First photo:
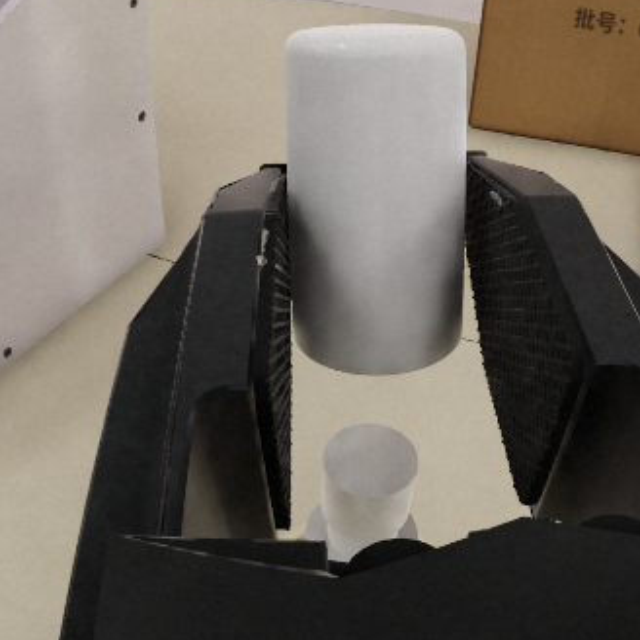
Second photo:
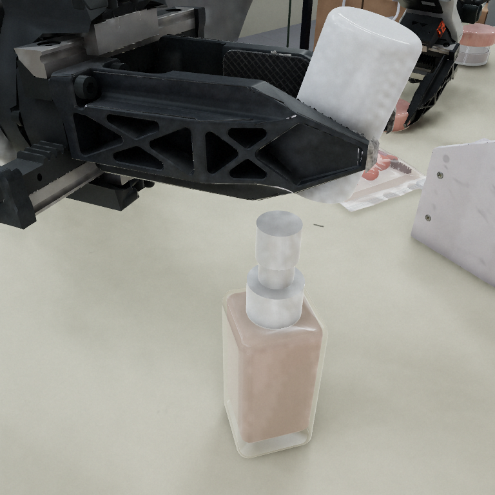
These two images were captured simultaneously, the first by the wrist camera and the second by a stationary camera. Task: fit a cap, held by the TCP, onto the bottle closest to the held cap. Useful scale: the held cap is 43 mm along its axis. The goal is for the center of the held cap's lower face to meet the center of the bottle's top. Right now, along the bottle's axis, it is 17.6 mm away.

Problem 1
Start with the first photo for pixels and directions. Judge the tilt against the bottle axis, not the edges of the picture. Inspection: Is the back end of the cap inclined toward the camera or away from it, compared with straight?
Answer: The back end is inclined 14° away from the camera.

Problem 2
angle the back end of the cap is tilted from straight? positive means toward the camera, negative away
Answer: -14°

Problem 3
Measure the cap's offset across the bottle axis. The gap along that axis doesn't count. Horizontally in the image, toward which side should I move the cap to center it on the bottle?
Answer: The right.

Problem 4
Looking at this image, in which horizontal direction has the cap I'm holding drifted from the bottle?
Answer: To the left.

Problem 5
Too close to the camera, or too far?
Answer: Too far.
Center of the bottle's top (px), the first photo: (371, 455)
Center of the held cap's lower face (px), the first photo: (377, 332)
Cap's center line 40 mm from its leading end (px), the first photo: (374, 49)
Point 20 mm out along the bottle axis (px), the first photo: (381, 365)
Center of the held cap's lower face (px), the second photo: (312, 177)
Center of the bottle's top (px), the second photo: (279, 220)
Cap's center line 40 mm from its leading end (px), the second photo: (373, 35)
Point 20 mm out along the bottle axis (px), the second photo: (283, 162)
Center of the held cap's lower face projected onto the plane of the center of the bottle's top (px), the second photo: (306, 228)
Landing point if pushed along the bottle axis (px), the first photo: (369, 411)
